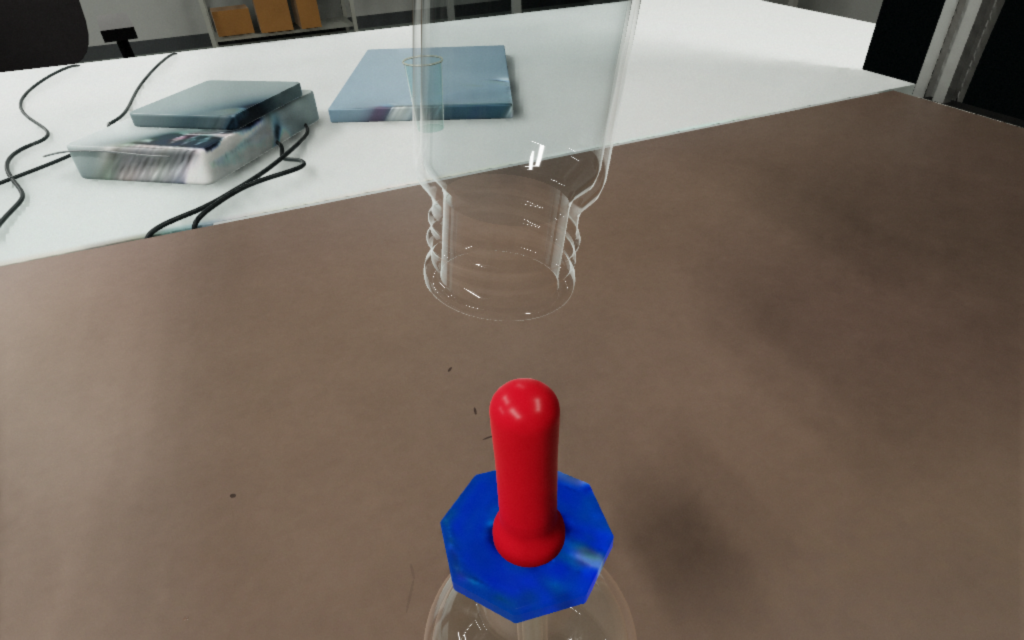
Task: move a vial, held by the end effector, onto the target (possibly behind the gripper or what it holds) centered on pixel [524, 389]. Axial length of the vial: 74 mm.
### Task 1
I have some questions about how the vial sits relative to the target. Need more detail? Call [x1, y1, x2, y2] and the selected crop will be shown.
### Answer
[290, 120, 670, 500]
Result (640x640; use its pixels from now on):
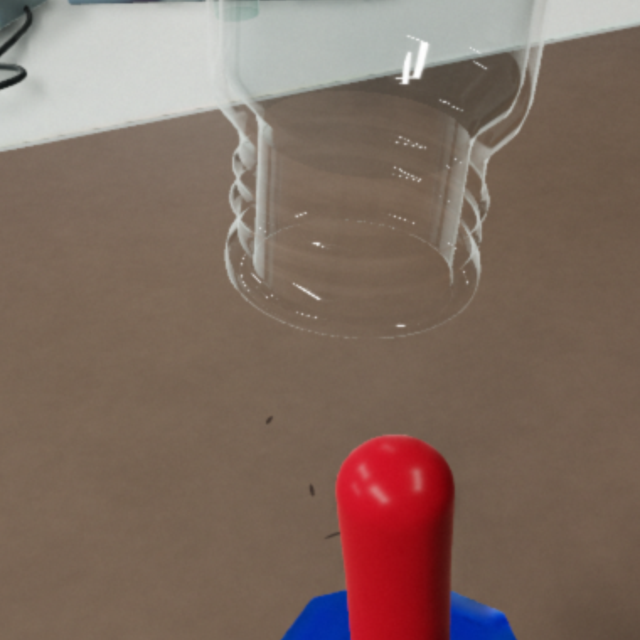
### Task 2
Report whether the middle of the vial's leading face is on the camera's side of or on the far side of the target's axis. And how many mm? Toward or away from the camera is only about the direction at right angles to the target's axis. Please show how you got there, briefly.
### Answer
Bottom at (352, 272), target at (394, 453)
Gap along the axis ≈ 21.3 mm
Pushed straight on, it lands at (362, 442)
Its miss has a component of 13.2 px away from the camera
Scale that way ≈ 6.54 px/mm
Offset = 13.2 / 6.54 = 2.0 mm
So: Far side, 2.0 mm
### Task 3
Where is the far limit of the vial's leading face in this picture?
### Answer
(350, 213)
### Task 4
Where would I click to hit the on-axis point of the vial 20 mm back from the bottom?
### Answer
(372, 62)
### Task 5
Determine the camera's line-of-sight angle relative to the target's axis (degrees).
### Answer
47°
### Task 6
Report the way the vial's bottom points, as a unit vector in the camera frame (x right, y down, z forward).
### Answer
[-0.09, 0.82, 0.57]
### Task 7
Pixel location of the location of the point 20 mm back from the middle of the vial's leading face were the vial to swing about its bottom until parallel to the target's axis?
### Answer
(339, 64)
